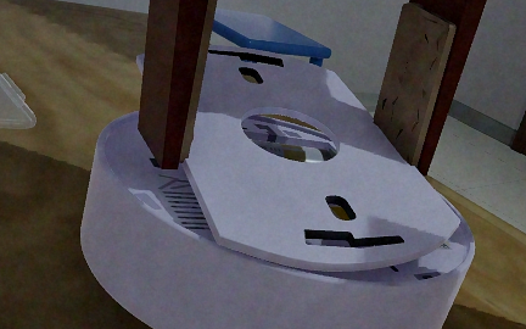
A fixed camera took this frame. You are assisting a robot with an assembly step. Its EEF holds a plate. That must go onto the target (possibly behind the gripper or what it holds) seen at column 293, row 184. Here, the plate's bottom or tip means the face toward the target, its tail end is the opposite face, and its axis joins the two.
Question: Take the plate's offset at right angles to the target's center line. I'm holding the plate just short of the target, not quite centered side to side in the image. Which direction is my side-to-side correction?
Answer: Rightward.
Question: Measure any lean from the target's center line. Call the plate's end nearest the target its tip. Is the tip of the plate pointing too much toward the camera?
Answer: No
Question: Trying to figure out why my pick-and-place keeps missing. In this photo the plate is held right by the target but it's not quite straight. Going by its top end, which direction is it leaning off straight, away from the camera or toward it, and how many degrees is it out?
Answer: Toward the camera, 11°
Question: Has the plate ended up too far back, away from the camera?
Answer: No
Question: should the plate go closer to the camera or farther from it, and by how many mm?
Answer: farther from the camera, 2 mm
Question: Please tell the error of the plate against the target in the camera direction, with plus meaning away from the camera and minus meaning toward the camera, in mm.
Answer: -2 mm
